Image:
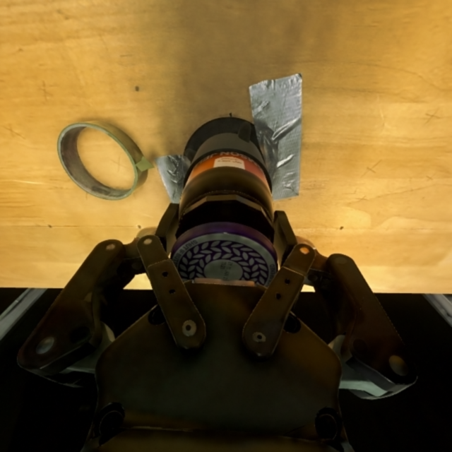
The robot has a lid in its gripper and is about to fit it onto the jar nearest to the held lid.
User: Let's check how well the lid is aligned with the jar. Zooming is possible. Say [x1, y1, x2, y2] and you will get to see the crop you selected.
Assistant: [120, 140, 330, 350]
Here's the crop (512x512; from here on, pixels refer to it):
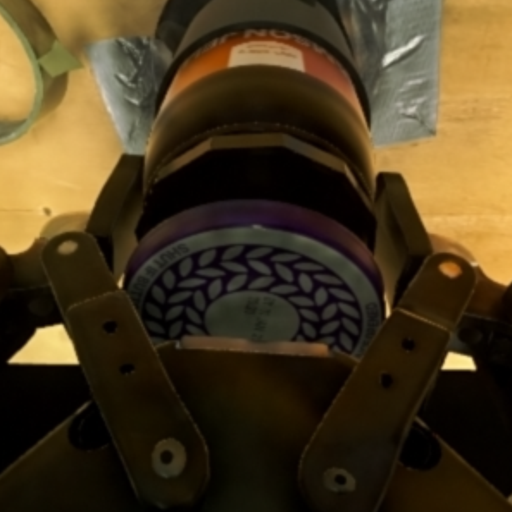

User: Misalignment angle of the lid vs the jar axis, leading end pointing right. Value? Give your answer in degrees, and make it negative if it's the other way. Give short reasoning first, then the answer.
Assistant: Leading end at (252, 304)
10 mm back along its center line: (251, 334)
If it were straight, that would be at (251, 335)
The difference has a component of 0.3 px left
At about 4.13 px/mm, that's 0.3 / 4.13 = 0.1 mm
Its tail end leans asin(0.1 / 10) = 1° that way, so its leading end points right
=> +1

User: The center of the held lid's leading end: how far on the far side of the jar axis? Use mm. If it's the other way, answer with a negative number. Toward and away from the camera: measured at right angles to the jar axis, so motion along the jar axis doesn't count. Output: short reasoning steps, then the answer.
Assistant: Leading end at (252, 304), jar at (256, 251)
Gap along the axis ≈ 4.6 mm
Pushed straight on, it lands at (253, 291)
Its miss has a component of 39.7 px away from the camera
Scale that way ≈ 2.83 px/mm
Offset = 39.7 / 2.83 = 14.0 mm
=> +14.0
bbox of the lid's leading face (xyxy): [123, 197, 384, 381]
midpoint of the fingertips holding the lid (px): (260, 172)
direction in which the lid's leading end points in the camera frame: [0.03, -0.58, 0.82]
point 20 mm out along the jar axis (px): (253, 312)
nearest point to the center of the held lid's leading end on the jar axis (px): (255, 264)
